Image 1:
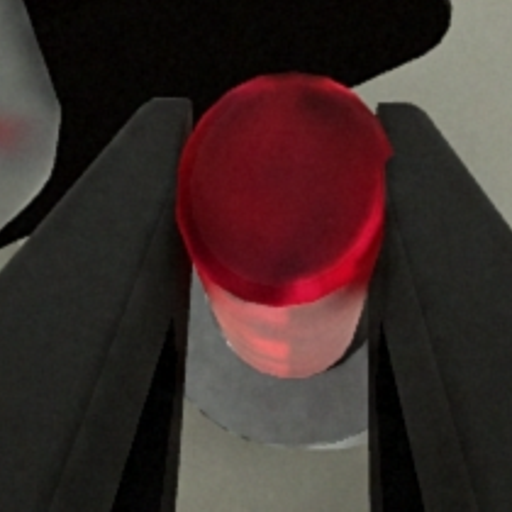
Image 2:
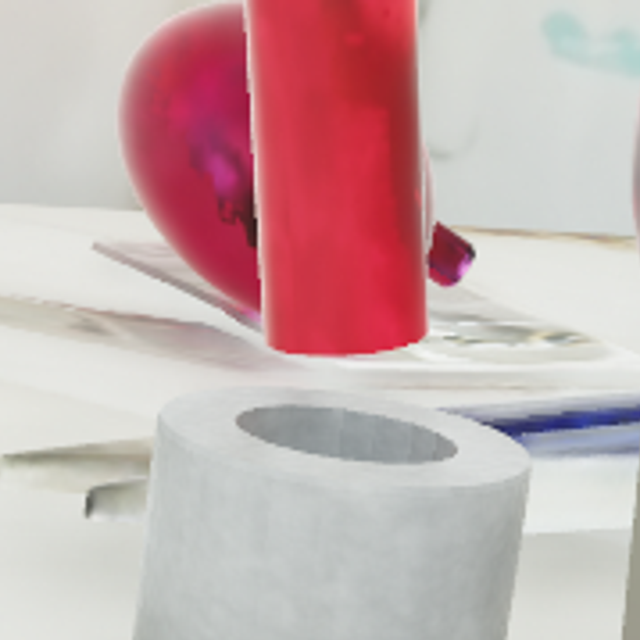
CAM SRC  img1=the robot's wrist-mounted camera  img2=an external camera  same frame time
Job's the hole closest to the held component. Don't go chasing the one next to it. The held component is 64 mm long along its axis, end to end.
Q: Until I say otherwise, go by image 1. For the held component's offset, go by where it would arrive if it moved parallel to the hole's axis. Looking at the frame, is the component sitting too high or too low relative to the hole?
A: Too low

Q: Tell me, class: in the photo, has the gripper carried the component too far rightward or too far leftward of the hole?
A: It has carried it too far rightward.

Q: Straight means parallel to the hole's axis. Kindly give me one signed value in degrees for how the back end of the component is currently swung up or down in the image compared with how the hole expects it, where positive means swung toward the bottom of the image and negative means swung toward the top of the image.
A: -2°

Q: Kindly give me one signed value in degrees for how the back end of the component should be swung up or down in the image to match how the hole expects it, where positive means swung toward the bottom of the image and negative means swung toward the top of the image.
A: +2°

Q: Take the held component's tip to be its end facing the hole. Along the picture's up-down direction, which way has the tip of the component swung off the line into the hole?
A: Downward

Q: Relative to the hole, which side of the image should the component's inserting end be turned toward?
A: Right
